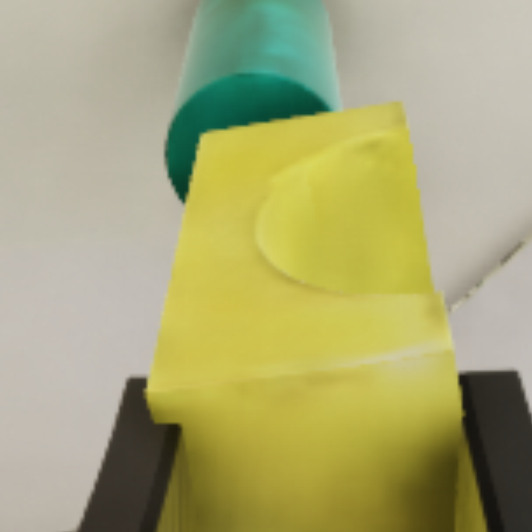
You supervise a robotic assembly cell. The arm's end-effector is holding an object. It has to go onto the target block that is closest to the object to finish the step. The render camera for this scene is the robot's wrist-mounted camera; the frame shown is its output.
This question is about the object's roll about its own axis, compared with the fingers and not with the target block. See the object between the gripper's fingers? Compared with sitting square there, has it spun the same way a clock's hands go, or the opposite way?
It has spun the opposite way to a clock's hands, by 8°.
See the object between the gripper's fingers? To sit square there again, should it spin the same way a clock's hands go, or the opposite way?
It should spin the same way as a clock's hands, by 8°.
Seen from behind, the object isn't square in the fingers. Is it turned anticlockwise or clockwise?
anticlockwise
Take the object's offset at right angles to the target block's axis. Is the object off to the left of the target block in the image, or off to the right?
It's off to the right.
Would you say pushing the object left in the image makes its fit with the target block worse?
No
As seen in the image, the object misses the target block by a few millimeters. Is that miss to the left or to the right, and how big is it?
To the right, 9 mm
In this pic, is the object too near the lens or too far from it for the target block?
Too far
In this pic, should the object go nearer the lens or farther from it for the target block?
Nearer
